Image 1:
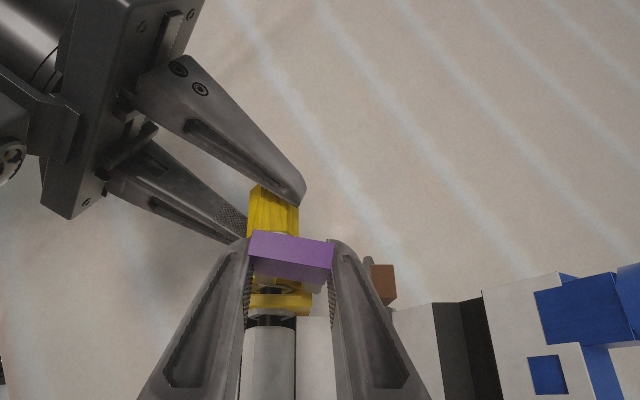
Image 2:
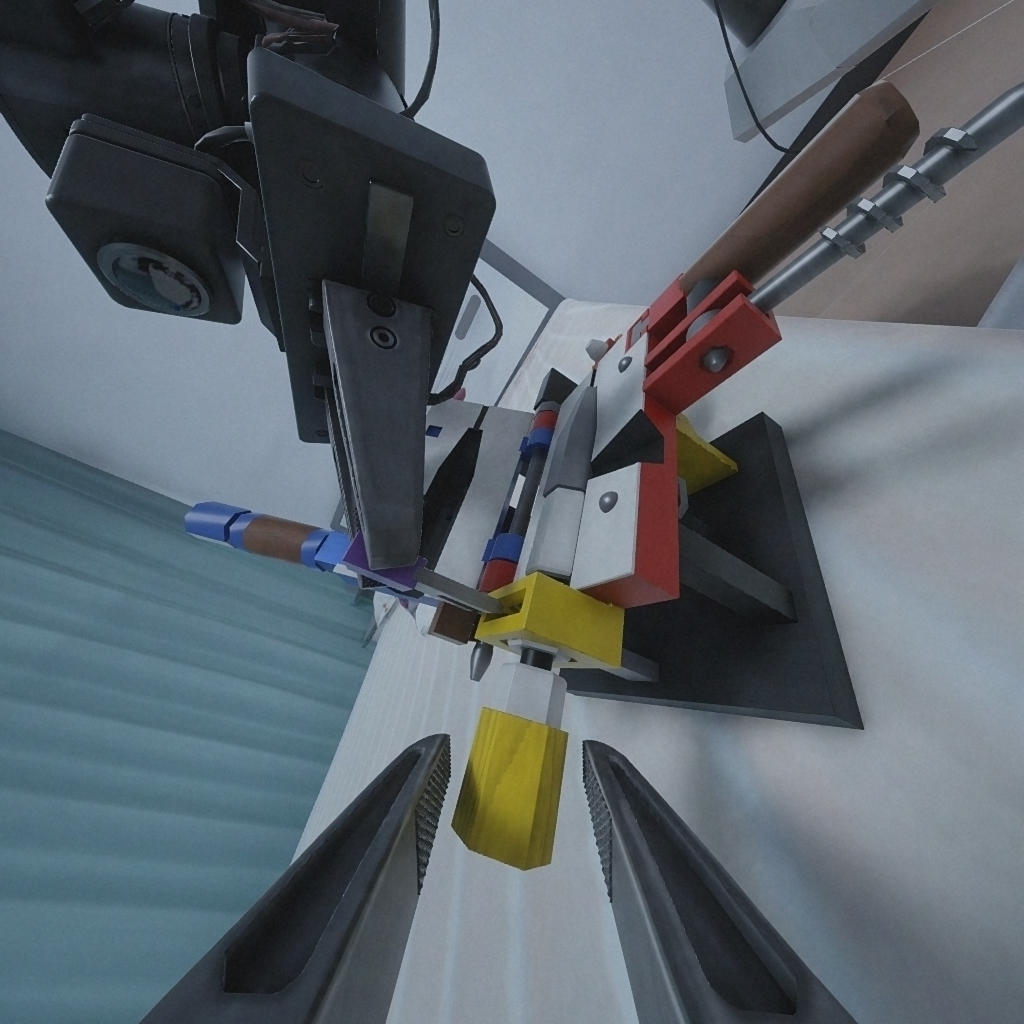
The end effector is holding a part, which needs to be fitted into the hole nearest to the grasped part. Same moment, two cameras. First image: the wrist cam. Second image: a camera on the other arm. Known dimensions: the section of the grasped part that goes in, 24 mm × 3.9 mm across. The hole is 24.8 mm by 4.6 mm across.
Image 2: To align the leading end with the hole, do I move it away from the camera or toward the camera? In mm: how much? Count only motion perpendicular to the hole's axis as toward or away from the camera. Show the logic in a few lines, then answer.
Image 2: leading end at (490, 609), hole at (502, 606)
Image 1: leading end at (288, 286), hole at (270, 286)
Let g be the gap along the axis, d the offset away from image 2's camera, and s the offset downward in image 2
s ≈ 2.1 mm
In image 2 it looks 3.1 mm out along the axis: 0.93 g + 0.36 d = 3.1
In image 1 it looks 6.9 mm across the axis (right is positive): 0.92 d + 0.39 s = 6.9
Solving: g = 0.8 mm, d = 6.6 mm
Answer: Toward, 6.6 mm
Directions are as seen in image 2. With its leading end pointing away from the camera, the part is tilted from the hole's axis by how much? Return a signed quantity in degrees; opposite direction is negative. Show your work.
If it were straight, the part would be seen about 71° from end-on
It's seen about 71° from end-on
Its tail end leans 71 - 71 = 0°
Answer: 0
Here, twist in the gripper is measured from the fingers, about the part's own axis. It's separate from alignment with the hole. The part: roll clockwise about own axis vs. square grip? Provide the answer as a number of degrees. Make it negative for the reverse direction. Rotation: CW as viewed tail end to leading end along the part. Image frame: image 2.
9
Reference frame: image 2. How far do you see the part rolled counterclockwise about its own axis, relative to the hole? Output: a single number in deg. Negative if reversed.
-10
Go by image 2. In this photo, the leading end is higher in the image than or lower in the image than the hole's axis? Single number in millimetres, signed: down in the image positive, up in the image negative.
2.1
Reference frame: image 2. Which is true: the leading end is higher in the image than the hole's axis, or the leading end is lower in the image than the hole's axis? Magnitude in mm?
Lower, 2.1 mm
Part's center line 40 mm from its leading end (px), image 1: (291, 251)
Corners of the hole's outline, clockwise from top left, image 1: (237, 278), (302, 278), (302, 295), (236, 295)
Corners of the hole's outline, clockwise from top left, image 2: (488, 602), (526, 588), (520, 611), (482, 622)
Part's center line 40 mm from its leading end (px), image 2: (361, 554)
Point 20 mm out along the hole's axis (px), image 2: (438, 579)
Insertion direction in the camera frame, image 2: [0.85, 0.44, 0.27]
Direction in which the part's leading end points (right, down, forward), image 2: [0.85, 0.45, 0.27]
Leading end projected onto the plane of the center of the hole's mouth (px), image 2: (492, 610)
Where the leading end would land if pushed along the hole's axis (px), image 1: (288, 286)
